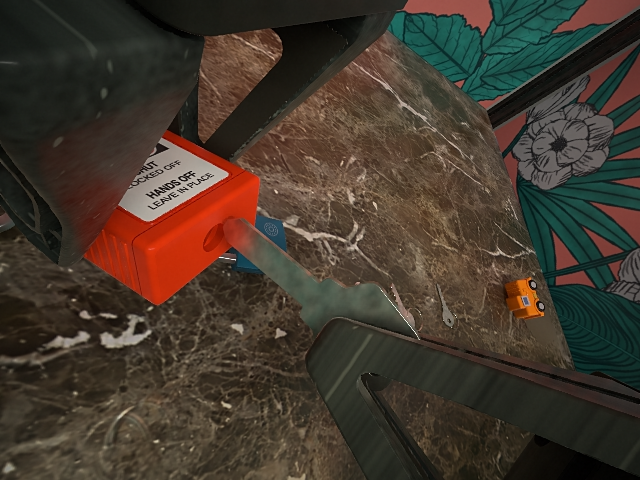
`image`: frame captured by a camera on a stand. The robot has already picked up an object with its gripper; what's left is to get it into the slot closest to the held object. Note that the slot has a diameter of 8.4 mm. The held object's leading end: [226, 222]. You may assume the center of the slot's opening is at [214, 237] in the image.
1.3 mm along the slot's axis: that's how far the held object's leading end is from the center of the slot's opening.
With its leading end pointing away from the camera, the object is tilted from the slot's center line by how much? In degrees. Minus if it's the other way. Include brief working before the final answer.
If it were straight, the object would be seen about 63° from end-on
It's seen about 66° from end-on
Its rear end leans 66 - 63 = 3° away from the camera, so its leading end points towards the camera
So: -3

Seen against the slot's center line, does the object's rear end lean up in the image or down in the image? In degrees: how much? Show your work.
Leading end at [226, 222]
30 mm back along its center line: [316, 296]
If it were straight, that would be at [326, 279]
The difference has a component of 20.5 px down in the image
At about 4.19 px/mm, that's 20.5 / 4.19 = 4.9 mm
Its rear end leans asin(4.9 / 30) = 9° that way, so its leading end points up in the image
So: Down, 9 degrees

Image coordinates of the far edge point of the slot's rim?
[220, 241]

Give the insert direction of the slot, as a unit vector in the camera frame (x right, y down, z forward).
[-0.86, -0.46, 0.23]

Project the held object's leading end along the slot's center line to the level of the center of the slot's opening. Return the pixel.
[222, 220]

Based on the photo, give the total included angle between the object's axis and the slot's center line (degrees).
10 degrees
